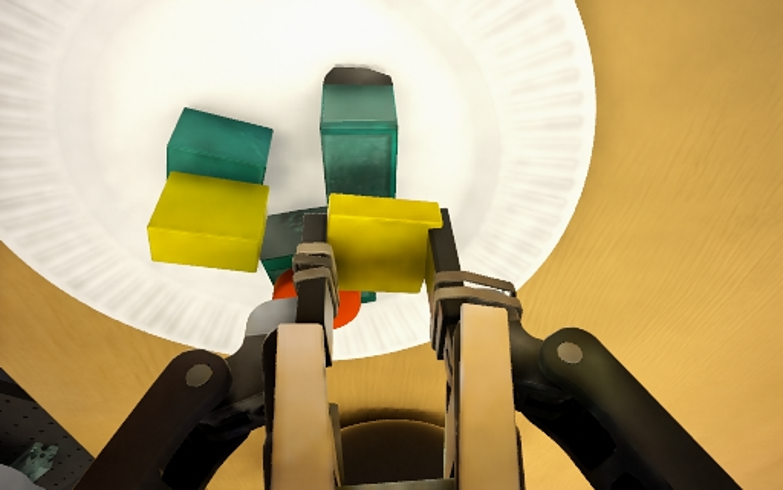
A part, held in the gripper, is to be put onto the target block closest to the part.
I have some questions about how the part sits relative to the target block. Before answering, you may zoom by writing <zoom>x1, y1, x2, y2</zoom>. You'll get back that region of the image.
<zoom>290, 120, 510, 340</zoom>
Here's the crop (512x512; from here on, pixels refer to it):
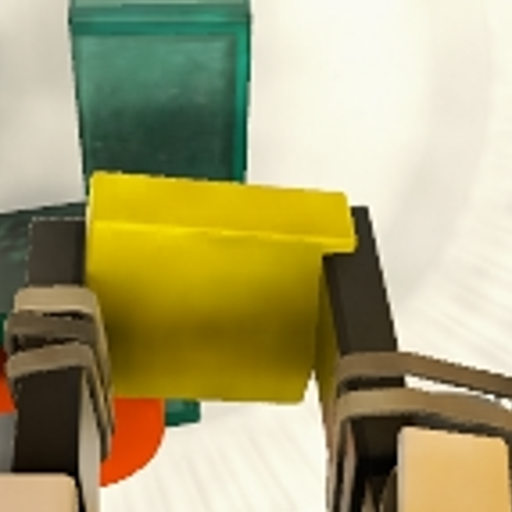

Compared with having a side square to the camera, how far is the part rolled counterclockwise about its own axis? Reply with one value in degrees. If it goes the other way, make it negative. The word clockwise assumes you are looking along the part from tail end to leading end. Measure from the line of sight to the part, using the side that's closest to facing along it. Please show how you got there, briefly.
Across its leading end, its midline runs from (81, 262) to (319, 277)
Square to the camera, that would run from (82, 279) to (322, 261)
So it's rolled about 12° clockwise
So: -12

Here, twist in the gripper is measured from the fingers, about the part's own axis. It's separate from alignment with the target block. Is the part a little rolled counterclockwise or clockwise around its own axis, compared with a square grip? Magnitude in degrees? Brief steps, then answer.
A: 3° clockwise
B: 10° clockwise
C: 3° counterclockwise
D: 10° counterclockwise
Across its leading end, its midline runs from (81, 262) to (319, 277)
Square in the fingers, that would run from (81, 277) to (322, 263)
So it's rolled about 10° clockwise
So: B

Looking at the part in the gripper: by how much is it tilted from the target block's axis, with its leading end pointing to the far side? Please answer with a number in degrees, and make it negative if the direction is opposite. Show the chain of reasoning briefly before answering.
If it were straight, the part would be seen about 45° from end-on
It's seen about 46° from end-on
Its tail end leans 46 - 45 = 1° to the far side, so its leading end points to the near side
So: -1

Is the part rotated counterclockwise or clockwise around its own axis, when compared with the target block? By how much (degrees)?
Clockwise, 8°

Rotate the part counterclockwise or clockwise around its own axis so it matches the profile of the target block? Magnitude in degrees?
Counterclockwise, 8°

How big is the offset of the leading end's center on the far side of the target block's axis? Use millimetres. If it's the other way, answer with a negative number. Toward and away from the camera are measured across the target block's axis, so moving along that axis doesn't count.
5.0

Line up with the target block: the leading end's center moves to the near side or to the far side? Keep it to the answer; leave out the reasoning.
Near side

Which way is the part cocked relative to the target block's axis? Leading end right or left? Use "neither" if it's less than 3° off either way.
neither

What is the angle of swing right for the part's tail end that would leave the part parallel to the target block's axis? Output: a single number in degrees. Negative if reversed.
-1

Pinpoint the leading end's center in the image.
(202, 270)

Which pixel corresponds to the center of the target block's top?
(163, 124)

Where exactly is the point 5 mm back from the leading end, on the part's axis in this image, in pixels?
(204, 298)

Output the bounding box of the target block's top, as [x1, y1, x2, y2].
[66, 14, 254, 219]

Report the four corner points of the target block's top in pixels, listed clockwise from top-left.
(66, 17), (254, 14), (246, 215), (85, 219)

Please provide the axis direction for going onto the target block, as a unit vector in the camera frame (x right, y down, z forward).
[-0.06, -0.72, 0.69]

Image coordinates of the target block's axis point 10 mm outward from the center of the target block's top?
(165, 170)

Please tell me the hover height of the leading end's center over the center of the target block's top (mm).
24.5 mm

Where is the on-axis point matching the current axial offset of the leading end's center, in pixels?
(167, 244)

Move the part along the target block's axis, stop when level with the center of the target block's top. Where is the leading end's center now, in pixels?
(195, 151)
